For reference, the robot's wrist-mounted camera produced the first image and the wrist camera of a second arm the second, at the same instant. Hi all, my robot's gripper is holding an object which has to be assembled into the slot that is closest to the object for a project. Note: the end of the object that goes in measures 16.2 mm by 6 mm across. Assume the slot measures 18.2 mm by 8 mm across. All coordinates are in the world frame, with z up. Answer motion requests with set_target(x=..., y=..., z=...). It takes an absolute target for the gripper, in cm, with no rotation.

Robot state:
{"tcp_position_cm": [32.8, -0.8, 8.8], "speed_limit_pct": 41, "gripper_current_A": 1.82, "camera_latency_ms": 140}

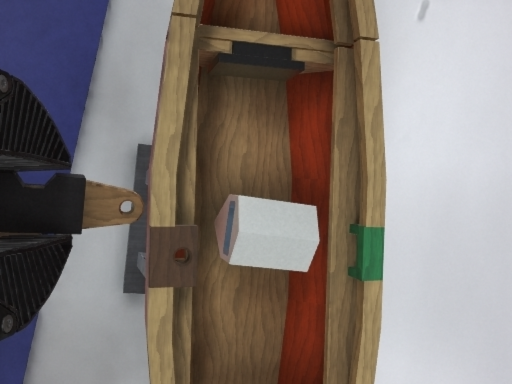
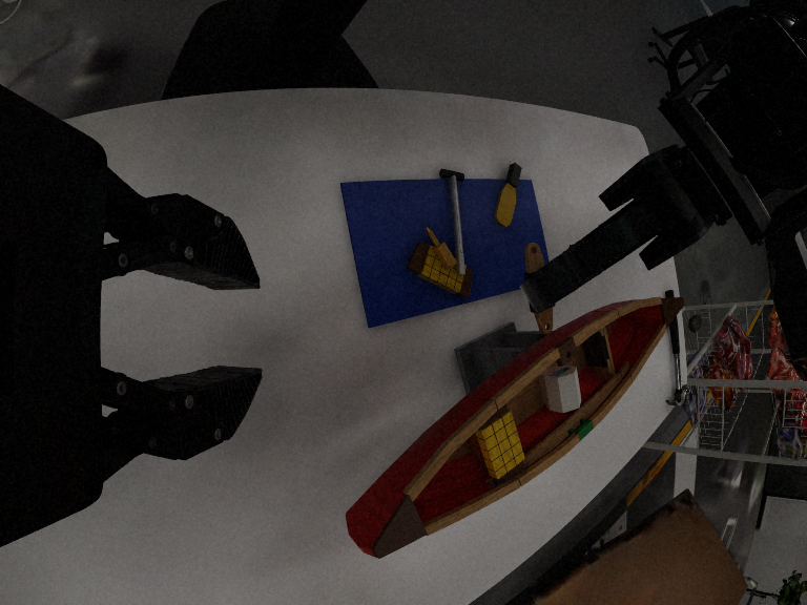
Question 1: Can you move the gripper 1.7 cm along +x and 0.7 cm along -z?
set_target(x=34.5, y=-0.8, z=8.1)
